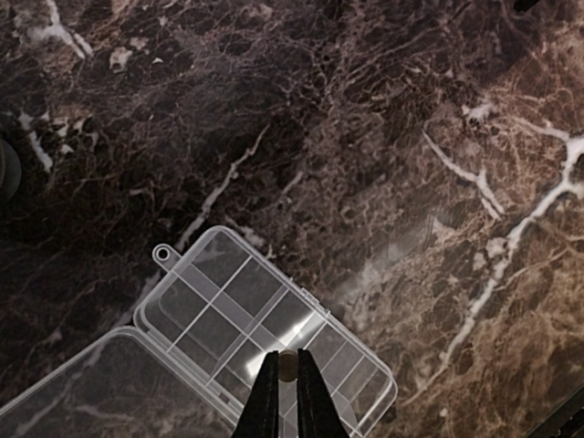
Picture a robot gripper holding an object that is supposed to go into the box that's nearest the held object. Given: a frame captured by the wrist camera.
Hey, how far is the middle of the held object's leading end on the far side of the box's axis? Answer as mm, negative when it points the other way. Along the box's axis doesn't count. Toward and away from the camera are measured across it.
9.8

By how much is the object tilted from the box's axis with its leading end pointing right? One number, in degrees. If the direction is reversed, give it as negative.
0

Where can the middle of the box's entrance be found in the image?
(287, 329)

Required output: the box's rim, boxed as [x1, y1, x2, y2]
[248, 289, 325, 369]

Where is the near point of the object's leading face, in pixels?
(287, 347)

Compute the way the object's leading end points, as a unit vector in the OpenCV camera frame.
[-0.03, 0.04, 1.00]

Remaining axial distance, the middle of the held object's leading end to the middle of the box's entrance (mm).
9.0 mm

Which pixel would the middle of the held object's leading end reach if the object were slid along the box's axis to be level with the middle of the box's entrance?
(287, 349)

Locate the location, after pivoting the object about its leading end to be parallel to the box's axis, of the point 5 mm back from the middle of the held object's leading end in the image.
(287, 369)

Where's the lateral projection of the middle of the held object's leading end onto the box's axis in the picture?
(287, 339)
